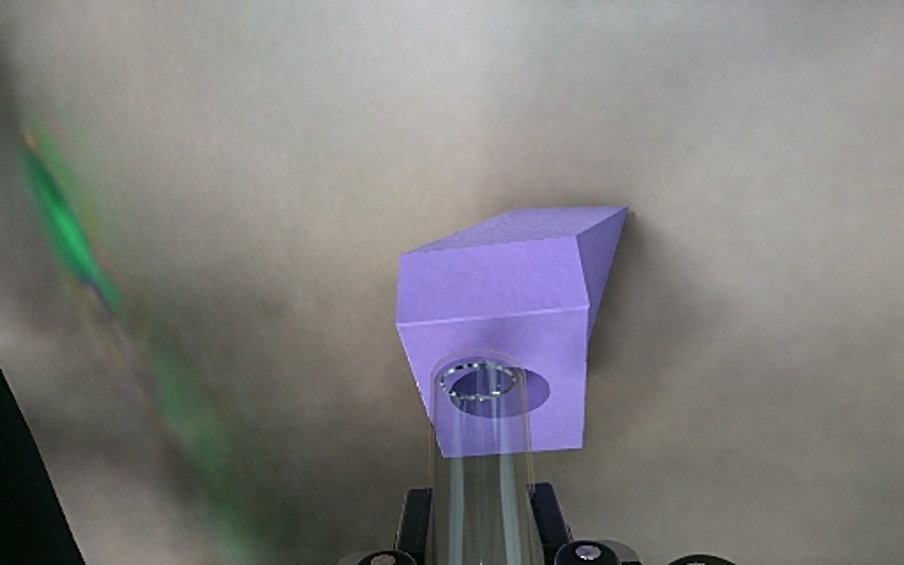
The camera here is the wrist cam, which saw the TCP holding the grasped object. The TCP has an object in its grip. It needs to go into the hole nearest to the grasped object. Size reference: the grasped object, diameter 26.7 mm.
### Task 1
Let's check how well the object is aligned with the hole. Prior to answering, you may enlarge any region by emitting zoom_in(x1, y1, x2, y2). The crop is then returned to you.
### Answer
zoom_in(230, 95, 700, 565)
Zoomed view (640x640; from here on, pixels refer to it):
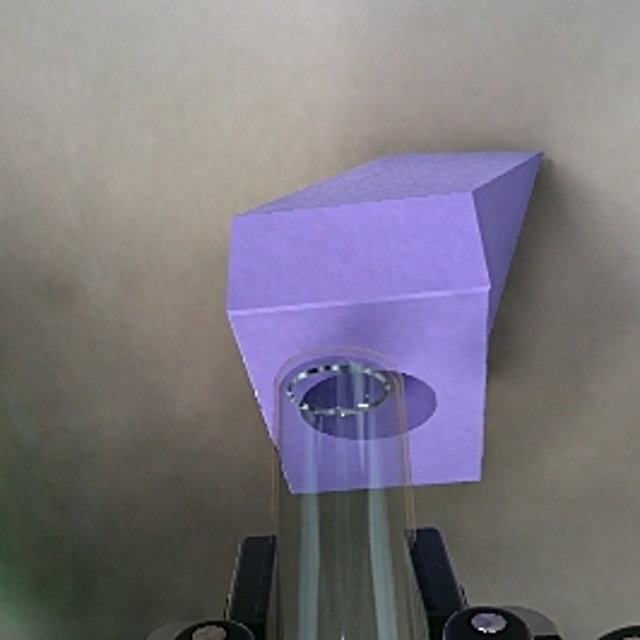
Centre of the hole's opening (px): (368, 406)
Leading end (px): (338, 373)
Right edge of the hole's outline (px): (437, 403)
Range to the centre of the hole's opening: 19.0 cm
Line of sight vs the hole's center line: 60 degrees
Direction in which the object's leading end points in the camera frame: [0.00, -0.81, 0.58]
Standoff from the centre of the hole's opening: 1.2 mm
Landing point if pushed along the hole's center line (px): (338, 368)
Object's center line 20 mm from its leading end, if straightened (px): (342, 462)
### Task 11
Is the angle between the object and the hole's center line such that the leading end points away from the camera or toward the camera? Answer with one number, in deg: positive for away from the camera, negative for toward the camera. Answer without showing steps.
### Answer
-5
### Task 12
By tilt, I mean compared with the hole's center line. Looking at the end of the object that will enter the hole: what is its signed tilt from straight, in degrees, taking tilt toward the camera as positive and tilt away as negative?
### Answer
5°
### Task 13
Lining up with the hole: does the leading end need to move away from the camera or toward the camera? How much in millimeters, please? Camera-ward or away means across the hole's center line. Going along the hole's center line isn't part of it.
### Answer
16.6 mm away
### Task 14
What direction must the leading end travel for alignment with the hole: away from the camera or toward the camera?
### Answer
Away
